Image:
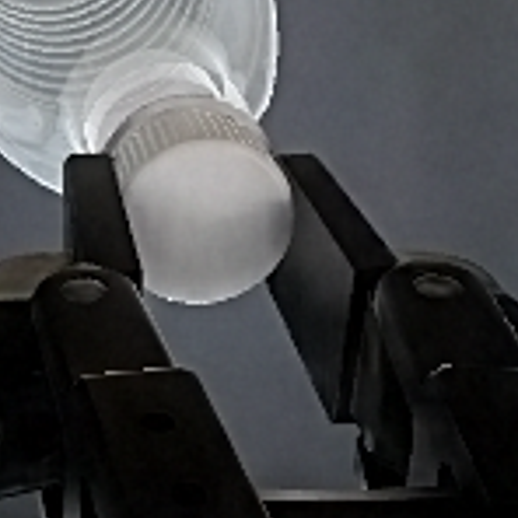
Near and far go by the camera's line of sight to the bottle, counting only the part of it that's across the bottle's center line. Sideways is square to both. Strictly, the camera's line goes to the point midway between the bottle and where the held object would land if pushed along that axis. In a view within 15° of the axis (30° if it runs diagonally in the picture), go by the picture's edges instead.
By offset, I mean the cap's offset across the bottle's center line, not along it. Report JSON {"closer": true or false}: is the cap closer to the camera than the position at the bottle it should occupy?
{"closer": false}
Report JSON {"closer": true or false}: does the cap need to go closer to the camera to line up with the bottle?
{"closer": true}
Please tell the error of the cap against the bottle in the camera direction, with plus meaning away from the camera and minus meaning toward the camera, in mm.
+4.6 mm
